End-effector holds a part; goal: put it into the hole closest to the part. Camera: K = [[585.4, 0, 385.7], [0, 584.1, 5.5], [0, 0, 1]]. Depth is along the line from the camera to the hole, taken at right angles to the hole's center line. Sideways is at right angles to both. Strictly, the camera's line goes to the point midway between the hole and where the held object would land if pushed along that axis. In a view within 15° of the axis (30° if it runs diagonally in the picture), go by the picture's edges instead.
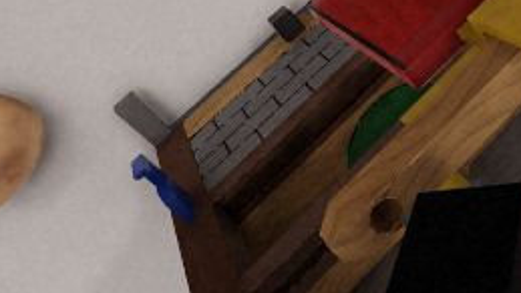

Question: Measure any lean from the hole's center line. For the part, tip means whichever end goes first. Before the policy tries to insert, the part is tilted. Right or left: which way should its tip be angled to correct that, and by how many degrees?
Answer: Right, 24 degrees
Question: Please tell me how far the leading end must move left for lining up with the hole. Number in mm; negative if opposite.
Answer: 1.7
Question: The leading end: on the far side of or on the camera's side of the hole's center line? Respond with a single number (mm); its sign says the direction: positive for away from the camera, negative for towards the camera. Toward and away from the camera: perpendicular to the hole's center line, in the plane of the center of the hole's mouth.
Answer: 0.0
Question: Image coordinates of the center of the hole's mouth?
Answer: [386, 214]
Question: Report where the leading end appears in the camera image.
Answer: [405, 220]
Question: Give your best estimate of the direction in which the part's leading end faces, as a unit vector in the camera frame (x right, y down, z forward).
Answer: [-0.69, 0.09, 0.72]
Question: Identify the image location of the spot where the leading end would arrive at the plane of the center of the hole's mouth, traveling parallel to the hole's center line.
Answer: [393, 207]
